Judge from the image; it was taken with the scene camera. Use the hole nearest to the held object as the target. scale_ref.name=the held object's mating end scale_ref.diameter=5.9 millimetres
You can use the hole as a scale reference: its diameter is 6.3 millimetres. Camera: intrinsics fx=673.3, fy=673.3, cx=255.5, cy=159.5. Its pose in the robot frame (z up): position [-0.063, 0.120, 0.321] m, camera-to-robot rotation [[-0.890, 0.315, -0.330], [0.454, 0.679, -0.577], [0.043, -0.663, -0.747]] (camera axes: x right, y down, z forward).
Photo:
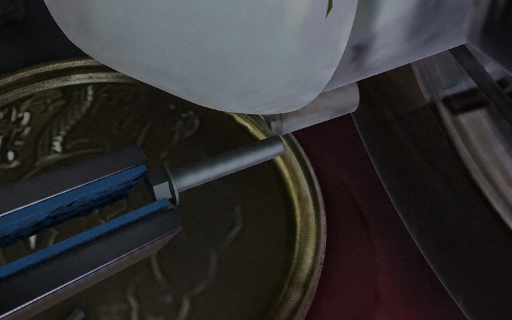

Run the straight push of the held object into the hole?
No. Move the held object 9.9 mm up in the image and 4.0 mm away from the camera. Then push it straight in.
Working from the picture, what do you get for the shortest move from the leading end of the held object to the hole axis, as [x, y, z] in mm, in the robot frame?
[0.0, -10.2, 3.3]
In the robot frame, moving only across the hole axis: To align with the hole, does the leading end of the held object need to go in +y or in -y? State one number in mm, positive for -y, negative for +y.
10.2
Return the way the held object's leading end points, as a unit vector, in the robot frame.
[-1.00, -0.02, -0.02]
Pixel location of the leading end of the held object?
(280, 144)
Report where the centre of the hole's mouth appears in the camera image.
(270, 111)
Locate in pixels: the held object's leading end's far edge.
(276, 145)
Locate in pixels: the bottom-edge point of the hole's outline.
(274, 122)
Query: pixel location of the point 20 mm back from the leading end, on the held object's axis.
(217, 166)
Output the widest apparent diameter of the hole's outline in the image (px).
22
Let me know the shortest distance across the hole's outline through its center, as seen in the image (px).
8
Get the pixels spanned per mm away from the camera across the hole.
1.3
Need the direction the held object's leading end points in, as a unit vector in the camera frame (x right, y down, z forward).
[0.88, -0.31, 0.36]
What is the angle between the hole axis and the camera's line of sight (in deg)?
68
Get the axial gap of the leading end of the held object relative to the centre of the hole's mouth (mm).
1.9
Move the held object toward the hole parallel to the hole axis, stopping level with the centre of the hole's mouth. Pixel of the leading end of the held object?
(286, 142)
